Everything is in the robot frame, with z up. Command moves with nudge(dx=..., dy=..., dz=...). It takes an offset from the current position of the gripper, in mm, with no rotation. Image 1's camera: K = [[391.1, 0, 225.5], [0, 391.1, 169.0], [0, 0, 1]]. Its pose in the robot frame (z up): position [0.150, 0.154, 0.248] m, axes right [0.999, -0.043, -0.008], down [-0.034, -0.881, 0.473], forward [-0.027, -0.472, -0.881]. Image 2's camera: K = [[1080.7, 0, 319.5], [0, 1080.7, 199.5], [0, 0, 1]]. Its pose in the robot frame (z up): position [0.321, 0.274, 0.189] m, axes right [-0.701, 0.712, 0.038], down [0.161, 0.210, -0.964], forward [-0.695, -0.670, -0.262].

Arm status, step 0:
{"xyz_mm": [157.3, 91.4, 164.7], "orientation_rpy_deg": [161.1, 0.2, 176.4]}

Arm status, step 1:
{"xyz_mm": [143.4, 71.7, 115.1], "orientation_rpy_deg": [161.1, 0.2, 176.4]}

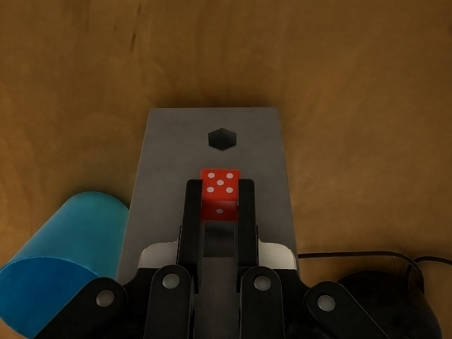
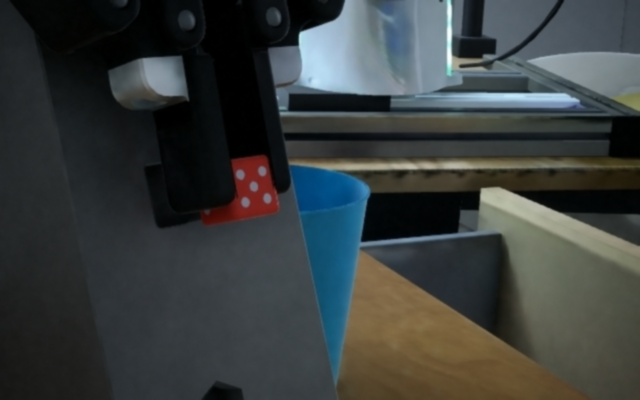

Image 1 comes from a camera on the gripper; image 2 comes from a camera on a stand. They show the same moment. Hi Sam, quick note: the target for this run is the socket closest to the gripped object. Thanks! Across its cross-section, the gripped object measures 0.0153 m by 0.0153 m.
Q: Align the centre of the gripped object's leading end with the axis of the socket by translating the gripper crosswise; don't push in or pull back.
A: nudge(dx=-0.3, dy=-1.1, dz=3.0)
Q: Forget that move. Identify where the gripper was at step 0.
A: [157.3, 91.4, 164.7]
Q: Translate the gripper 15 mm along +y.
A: nudge(dx=0.0, dy=15.0, dz=0.0)
